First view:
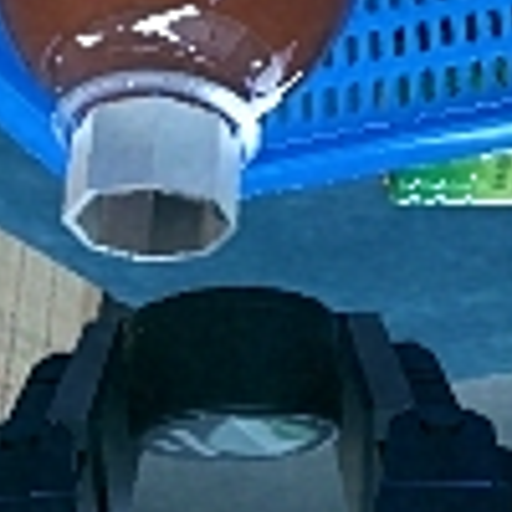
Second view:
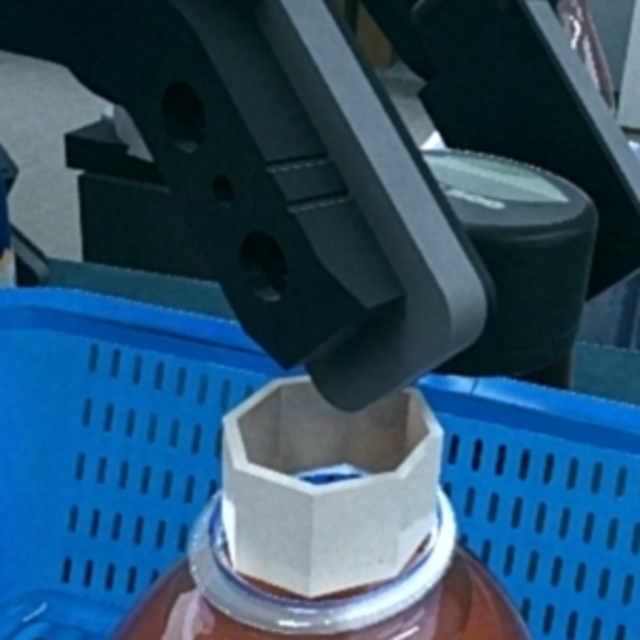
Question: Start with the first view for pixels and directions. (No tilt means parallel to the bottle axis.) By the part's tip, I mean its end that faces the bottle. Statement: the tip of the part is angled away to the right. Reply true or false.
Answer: false
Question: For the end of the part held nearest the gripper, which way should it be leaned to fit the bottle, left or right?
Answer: left
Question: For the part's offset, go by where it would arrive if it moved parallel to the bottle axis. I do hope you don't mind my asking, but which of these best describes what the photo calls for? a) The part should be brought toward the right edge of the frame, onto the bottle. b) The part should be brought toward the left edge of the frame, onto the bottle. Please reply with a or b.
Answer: b
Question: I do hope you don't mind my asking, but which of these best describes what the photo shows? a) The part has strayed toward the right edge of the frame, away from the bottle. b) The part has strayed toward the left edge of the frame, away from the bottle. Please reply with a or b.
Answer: a
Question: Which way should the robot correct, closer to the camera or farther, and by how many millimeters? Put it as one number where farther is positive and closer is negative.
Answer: -5.0 mm
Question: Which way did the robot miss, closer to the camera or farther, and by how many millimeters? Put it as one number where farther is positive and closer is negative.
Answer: +5.0 mm
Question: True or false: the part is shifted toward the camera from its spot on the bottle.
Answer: False
